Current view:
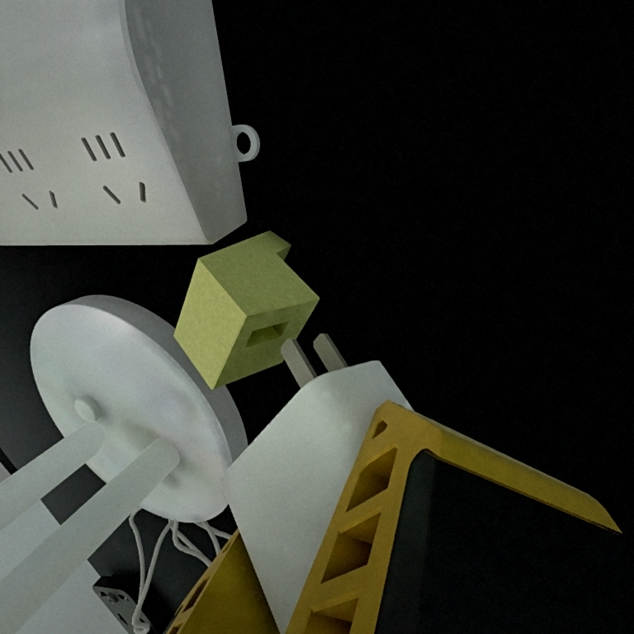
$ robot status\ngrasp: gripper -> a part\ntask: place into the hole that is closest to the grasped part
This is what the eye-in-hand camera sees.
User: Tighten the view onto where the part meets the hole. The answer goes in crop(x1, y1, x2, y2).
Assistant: crop(190, 220, 450, 480)
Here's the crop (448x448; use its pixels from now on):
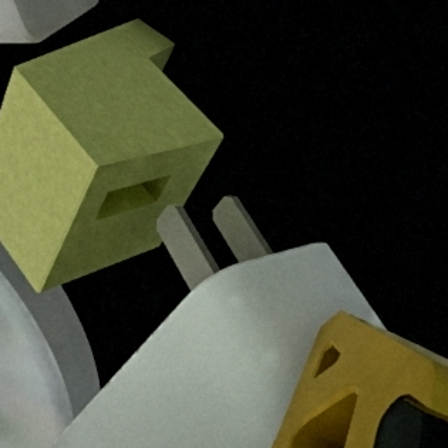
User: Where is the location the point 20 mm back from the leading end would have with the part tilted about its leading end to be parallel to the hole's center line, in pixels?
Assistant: [274, 296]
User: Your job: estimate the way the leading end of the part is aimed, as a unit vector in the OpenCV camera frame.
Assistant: [-0.49, -0.76, 0.42]
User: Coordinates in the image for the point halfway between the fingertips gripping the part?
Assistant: [226, 429]
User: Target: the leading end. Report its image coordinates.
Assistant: [194, 207]
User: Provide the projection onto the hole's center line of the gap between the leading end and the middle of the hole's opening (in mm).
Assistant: 10.4
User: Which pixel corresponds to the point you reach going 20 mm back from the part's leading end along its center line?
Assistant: [256, 309]
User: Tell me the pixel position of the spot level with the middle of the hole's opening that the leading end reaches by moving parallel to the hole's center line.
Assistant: [157, 165]
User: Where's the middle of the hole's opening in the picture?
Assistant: [134, 197]
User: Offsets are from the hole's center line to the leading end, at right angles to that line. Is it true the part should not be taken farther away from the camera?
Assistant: No
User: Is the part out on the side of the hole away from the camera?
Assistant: No
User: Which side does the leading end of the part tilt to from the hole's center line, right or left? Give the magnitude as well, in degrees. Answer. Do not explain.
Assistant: 10.0° right
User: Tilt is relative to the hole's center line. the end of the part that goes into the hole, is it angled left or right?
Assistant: right
